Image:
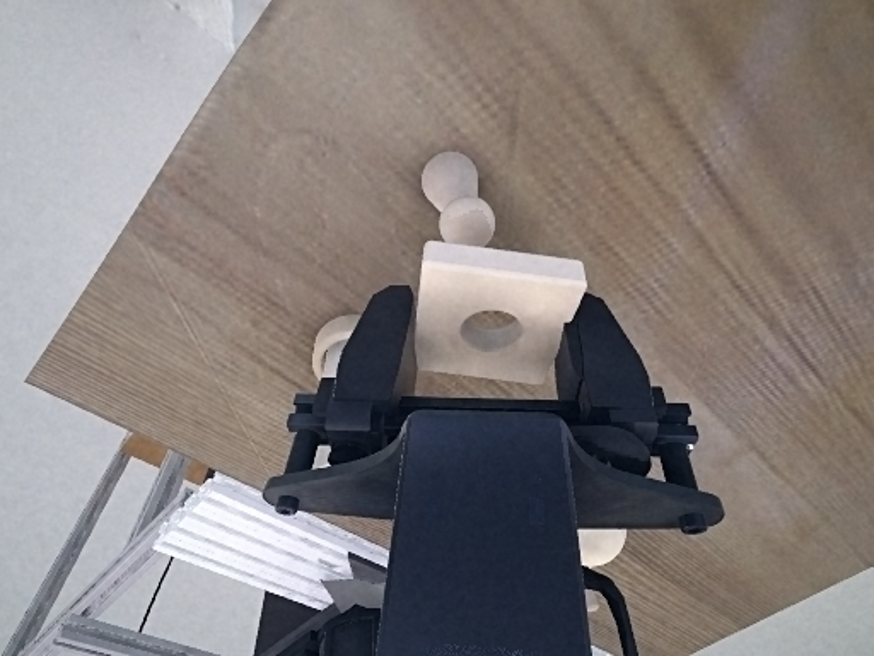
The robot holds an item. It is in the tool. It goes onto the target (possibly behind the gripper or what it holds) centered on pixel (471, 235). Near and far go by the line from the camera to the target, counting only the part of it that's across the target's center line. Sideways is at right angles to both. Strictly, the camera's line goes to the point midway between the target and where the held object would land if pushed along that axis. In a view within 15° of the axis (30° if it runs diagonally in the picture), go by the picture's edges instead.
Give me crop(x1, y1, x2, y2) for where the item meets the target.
crop(390, 120, 660, 390)
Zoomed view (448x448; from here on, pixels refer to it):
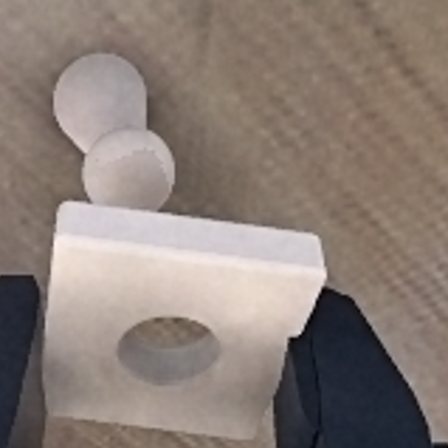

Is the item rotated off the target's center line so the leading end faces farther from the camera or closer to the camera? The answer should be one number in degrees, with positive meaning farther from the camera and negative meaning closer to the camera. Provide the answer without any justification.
-10

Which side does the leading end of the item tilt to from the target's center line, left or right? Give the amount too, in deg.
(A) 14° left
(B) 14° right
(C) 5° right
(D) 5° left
B

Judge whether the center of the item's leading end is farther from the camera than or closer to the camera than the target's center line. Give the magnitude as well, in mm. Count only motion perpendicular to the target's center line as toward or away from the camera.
farther, 9.2 mm

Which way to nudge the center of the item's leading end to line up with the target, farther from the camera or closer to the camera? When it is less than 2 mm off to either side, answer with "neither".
closer

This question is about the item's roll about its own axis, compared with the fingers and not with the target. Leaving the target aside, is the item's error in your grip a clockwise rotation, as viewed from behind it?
Yes
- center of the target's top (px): (135, 191)
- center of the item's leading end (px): (166, 310)
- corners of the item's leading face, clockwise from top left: (59, 195), (323, 228), (251, 401), (40, 376)
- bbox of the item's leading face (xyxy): [40, 195, 323, 401]
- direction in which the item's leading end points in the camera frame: [0.07, -0.74, 0.66]
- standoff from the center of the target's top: 32.2 mm
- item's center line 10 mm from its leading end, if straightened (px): (177, 340)
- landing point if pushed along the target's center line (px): (138, 233)
